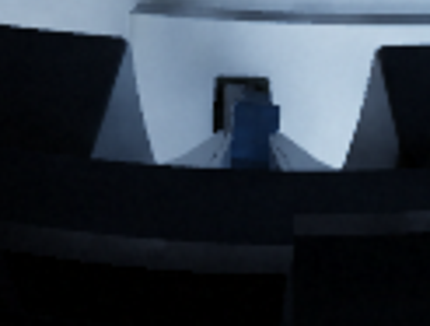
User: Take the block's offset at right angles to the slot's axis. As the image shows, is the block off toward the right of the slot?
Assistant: Yes
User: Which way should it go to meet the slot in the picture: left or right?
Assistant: Left
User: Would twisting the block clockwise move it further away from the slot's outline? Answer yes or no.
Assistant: Yes
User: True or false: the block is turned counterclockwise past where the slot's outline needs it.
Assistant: False
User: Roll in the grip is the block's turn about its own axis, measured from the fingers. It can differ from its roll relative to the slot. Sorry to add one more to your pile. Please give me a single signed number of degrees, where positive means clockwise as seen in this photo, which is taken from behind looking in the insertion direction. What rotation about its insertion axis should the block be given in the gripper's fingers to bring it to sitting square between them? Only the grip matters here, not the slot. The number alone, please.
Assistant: -7
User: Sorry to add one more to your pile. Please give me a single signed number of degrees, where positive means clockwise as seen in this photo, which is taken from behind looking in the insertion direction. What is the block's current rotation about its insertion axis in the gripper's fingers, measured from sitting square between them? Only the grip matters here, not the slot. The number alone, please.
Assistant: 7
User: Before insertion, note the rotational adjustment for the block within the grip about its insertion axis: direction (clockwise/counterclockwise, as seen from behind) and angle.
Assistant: Counterclockwise, 7°
